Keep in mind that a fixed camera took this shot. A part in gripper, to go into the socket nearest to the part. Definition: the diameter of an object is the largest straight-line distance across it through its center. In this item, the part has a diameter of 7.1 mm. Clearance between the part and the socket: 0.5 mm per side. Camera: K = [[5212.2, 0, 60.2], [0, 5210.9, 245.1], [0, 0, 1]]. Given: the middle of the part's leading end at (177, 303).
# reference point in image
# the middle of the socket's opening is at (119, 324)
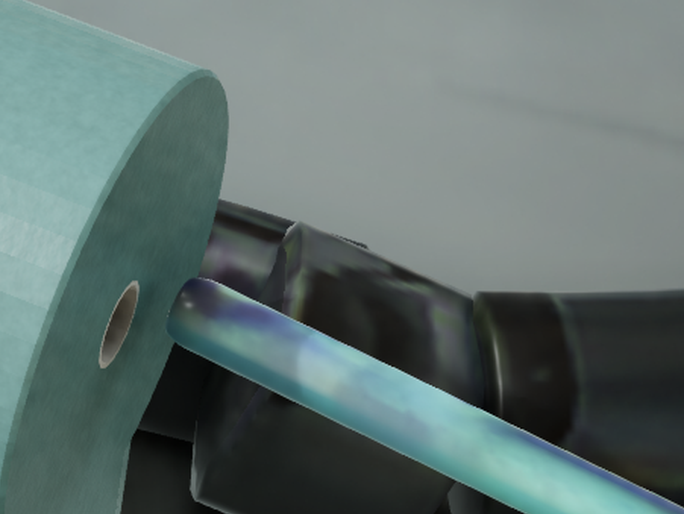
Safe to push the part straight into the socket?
No. Tilt the part's rear end 4.4 degrees up in the image and 2.1 degrees towards the camera, pivoting on its leading end. Shift the part 4 mm down in the image and 7 mm towards the camera. Then push it straight in.
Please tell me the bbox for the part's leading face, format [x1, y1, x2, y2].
[161, 272, 193, 335]
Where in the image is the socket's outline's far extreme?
(128, 328)
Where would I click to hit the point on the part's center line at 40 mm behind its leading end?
(544, 481)
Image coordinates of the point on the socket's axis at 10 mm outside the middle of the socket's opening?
(213, 361)
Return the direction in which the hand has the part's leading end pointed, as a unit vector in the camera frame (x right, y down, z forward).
[-0.88, -0.43, 0.21]
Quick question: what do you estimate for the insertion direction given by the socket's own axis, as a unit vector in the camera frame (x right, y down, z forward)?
[-0.90, -0.35, 0.24]
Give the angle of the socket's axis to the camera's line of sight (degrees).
76.7 degrees
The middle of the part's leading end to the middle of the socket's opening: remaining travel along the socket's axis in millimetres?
3 mm
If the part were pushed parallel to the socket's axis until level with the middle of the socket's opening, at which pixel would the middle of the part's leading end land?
(148, 292)
